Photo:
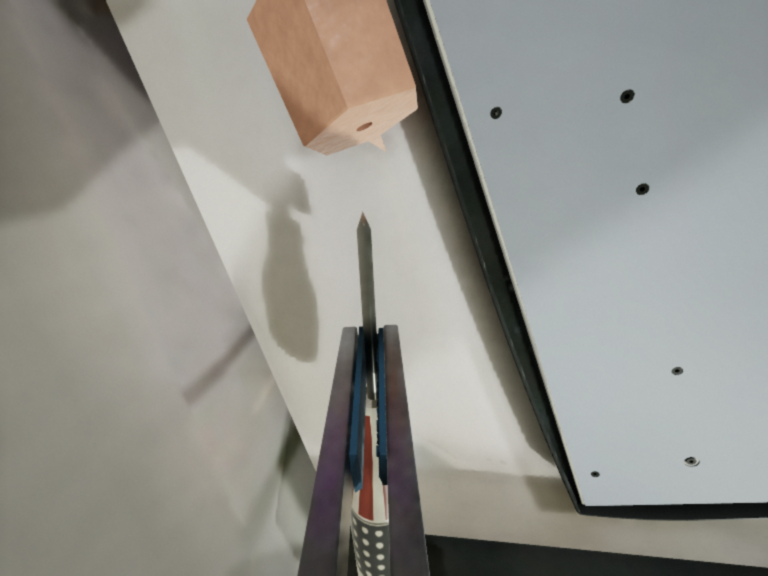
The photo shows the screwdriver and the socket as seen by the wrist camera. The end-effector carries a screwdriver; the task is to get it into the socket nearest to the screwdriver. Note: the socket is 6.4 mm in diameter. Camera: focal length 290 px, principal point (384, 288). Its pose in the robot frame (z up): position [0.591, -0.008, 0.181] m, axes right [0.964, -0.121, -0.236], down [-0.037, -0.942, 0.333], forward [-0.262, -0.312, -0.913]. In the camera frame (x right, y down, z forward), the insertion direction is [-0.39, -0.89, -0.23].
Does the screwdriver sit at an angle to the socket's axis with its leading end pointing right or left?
Right
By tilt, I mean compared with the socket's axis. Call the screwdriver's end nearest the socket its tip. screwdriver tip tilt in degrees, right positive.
21
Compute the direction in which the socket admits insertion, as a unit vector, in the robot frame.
[-0.28, 0.96, 0.00]
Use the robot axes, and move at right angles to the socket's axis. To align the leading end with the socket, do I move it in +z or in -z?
-z
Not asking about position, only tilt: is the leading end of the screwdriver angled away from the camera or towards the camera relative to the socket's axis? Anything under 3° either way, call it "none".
none
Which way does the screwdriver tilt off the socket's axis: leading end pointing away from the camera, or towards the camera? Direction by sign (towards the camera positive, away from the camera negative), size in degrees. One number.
-1
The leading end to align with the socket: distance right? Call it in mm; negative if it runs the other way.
+12.4
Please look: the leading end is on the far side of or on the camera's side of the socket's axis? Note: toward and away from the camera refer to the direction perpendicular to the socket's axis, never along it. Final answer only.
Camera's side
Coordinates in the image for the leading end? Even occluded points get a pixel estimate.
(362, 210)
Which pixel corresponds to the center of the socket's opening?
(364, 126)
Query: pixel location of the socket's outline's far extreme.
(364, 129)
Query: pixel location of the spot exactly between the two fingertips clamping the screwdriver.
(371, 343)
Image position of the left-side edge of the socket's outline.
(356, 130)
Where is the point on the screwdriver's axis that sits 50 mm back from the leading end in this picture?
(369, 334)
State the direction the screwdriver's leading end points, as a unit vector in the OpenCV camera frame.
[-0.04, -0.97, -0.23]
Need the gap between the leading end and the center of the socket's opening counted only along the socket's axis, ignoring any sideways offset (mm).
27.3 mm
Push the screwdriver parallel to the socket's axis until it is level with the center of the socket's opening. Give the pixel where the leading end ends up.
(331, 138)
